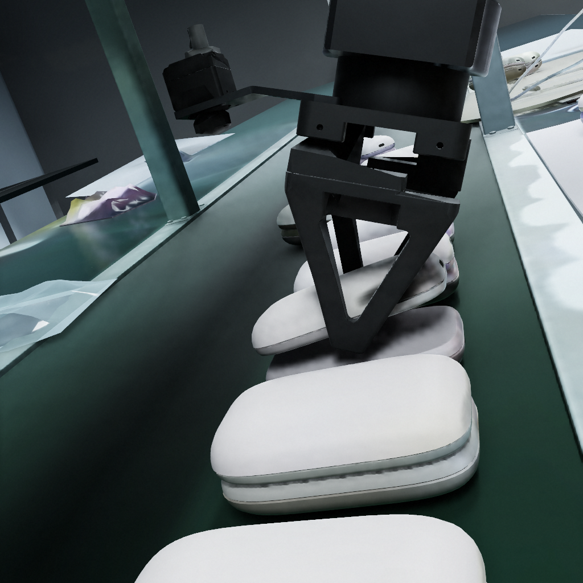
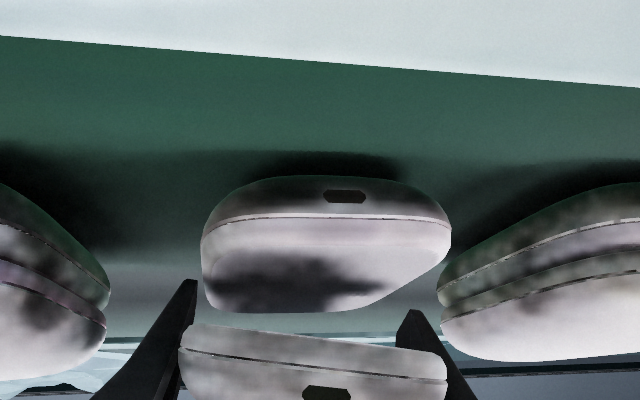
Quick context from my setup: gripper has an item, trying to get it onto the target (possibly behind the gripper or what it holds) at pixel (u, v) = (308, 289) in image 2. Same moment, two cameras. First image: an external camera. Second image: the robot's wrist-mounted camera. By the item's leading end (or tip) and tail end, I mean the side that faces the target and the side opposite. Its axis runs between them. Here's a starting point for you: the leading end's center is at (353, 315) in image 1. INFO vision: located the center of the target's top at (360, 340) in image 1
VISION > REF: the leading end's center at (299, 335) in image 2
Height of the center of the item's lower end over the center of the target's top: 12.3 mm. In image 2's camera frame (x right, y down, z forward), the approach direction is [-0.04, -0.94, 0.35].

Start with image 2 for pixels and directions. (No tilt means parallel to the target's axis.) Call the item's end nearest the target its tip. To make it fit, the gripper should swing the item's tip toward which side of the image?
Left

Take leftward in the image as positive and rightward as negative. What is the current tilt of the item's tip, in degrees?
-9°

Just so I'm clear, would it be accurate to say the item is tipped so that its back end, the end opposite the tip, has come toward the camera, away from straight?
No

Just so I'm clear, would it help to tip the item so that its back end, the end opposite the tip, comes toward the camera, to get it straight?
Yes
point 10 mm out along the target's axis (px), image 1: (355, 322)
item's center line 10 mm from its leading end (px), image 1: (345, 296)
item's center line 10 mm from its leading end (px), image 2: (294, 374)
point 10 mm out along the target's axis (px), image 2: (309, 326)
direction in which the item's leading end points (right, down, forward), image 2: [0.12, -0.96, 0.25]
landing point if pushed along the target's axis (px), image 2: (298, 289)
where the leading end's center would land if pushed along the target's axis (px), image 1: (360, 338)

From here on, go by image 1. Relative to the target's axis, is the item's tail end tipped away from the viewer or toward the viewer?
away

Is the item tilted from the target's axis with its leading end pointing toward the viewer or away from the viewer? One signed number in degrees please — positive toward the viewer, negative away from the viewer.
+9

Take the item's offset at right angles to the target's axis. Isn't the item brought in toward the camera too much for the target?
No
